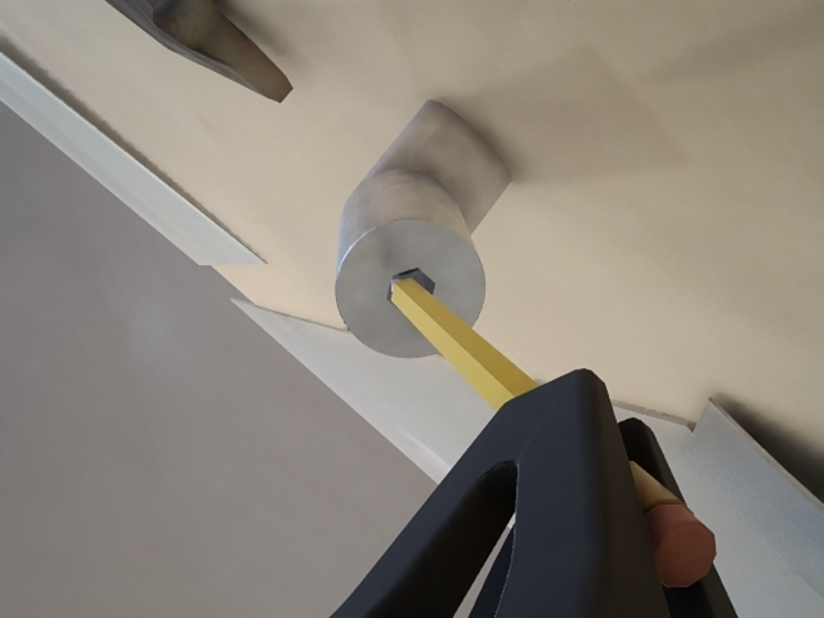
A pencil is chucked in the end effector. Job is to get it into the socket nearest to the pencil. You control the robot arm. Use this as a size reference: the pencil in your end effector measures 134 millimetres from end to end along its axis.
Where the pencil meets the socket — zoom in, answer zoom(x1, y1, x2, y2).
zoom(310, 200, 460, 350)
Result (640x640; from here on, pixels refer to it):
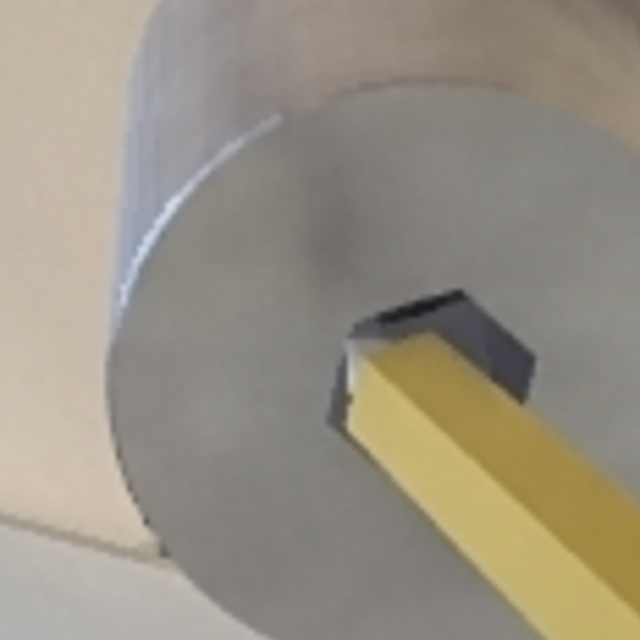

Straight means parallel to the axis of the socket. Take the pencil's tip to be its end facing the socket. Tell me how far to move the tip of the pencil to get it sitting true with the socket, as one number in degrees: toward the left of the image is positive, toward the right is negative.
-10.6°

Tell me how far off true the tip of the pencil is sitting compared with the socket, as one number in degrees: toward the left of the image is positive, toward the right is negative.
10.6°

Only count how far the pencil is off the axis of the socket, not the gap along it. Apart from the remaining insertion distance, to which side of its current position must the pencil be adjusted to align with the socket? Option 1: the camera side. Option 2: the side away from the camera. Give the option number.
2

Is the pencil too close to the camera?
Yes.

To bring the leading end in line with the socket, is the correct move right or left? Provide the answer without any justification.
right

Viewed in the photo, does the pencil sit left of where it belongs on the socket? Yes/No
Yes

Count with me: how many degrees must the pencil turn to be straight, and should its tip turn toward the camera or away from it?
8.0 degrees, toward the camera.

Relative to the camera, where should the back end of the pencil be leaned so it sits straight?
Away from the camera
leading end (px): [353, 344]
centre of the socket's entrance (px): [431, 389]
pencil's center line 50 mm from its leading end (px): [583, 559]
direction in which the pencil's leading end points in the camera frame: [-0.22, -0.22, 0.95]
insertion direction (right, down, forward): [-0.06, -0.38, 0.92]
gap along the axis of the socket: 3 mm
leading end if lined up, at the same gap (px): [434, 407]
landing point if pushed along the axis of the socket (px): [351, 327]
